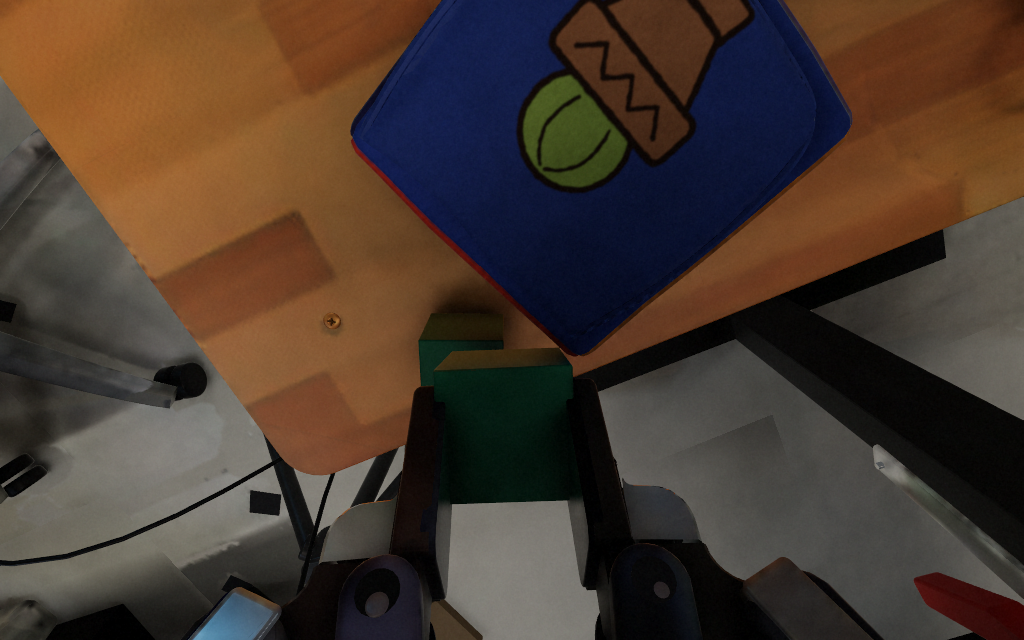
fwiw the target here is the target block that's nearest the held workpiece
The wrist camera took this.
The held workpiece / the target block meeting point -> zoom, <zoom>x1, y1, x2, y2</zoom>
<zoom>310, 200, 690, 580</zoom>
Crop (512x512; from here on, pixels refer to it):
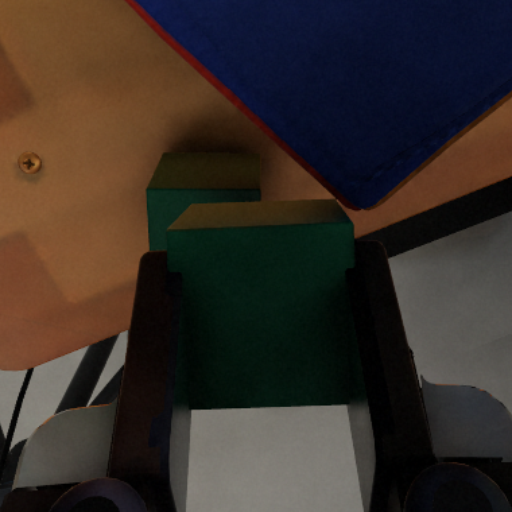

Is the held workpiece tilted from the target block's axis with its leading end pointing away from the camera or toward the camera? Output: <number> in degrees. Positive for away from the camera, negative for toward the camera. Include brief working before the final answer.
Leading end at (266, 272)
20 mm back along its center line: (264, 301)
If it were straight, that would be at (266, 330)
The difference has a component of 26.8 px toward the camera
At about 5.04 px/mm, that's 26.8 / 5.04 = 5.3 mm
Its rear end leans asin(5.3 / 20) = 15° that way, so its leading end points away from the camera
Answer: 15

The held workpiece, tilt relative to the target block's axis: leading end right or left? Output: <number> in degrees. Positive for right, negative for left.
3

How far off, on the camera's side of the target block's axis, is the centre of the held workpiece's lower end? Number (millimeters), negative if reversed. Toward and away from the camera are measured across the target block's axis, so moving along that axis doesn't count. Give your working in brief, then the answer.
Leading end at (266, 272), target block at (204, 241)
Gap along the axis ≈ 36.3 mm
Pushed straight on, it lands at (265, 201)
Its miss has a component of 44.9 px toward the camera
Scale that way ≈ 3.53 px/mm
Offset = 44.9 / 3.53 = 12.7 mm
Answer: 12.7

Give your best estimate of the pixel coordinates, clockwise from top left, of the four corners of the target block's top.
(144, 188), (261, 189), (260, 290), (150, 290)

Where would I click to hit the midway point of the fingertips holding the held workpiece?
(262, 284)

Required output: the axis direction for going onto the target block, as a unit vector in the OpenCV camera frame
[-0.01, -0.33, 0.94]

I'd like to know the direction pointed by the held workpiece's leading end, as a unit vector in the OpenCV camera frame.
[0.00, -0.07, 1.00]

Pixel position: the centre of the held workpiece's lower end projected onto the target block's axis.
(189, 320)

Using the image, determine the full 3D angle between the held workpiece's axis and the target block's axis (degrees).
16°
